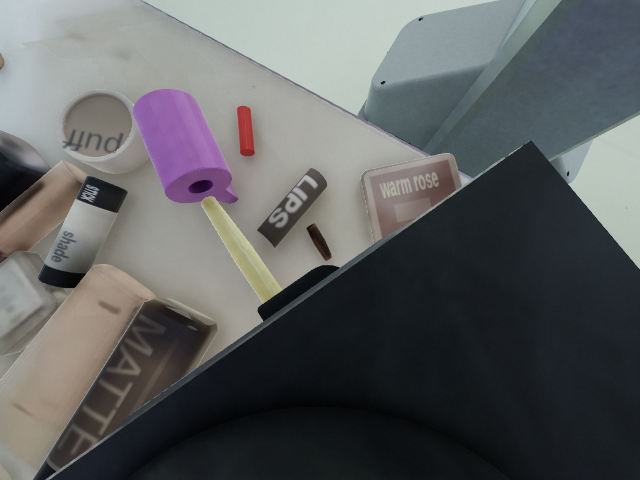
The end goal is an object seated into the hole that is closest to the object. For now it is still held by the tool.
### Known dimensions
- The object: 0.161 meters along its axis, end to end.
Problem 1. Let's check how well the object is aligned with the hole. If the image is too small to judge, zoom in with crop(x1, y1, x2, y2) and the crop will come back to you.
crop(170, 170, 290, 290)
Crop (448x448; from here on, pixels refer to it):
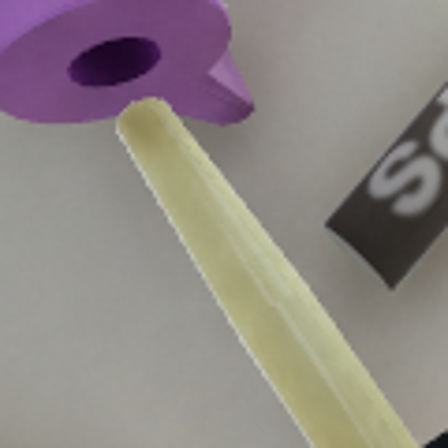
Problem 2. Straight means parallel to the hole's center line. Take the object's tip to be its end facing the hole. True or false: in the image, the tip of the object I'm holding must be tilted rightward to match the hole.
True
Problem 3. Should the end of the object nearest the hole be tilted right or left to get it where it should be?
right
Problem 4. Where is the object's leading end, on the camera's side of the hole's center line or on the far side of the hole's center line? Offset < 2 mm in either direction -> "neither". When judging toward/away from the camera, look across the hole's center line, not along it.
Camera's side
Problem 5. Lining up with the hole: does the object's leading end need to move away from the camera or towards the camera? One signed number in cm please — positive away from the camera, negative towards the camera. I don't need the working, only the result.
0.3
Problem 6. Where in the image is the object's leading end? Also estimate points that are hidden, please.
(137, 110)
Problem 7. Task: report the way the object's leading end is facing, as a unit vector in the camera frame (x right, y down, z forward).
[-0.59, -0.80, 0.09]
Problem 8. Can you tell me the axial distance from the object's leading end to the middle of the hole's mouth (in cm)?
0.9 cm
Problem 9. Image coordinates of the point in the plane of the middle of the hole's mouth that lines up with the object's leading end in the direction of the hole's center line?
(111, 51)
